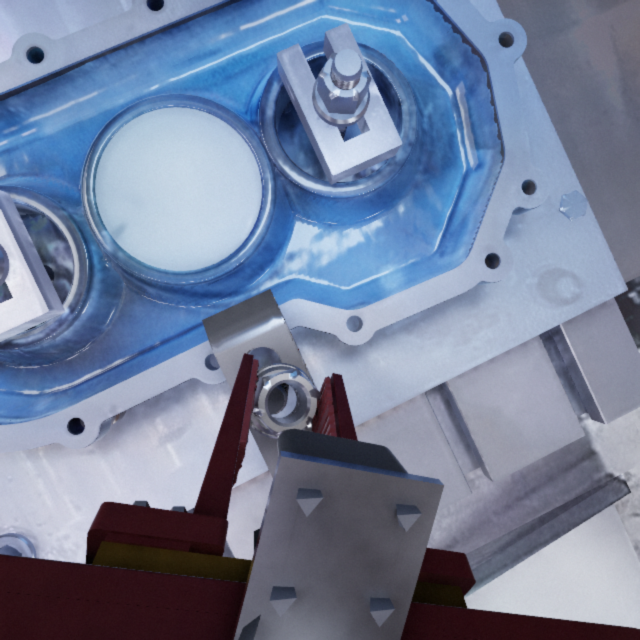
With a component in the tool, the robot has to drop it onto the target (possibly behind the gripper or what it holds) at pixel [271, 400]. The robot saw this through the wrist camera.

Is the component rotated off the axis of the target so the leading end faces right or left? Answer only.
Left
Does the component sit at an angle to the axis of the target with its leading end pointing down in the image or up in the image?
Down
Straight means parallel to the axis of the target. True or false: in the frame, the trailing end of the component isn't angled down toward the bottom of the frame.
True
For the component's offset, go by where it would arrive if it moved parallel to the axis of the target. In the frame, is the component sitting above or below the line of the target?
Above
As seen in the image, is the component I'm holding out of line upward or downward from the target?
upward
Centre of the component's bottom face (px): [279, 399]
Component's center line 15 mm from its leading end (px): [284, 401]
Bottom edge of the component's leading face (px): [280, 437]
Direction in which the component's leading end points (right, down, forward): [-0.23, 0.14, 0.96]
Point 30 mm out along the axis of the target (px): [266, 415]
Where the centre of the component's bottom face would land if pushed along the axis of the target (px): [280, 395]
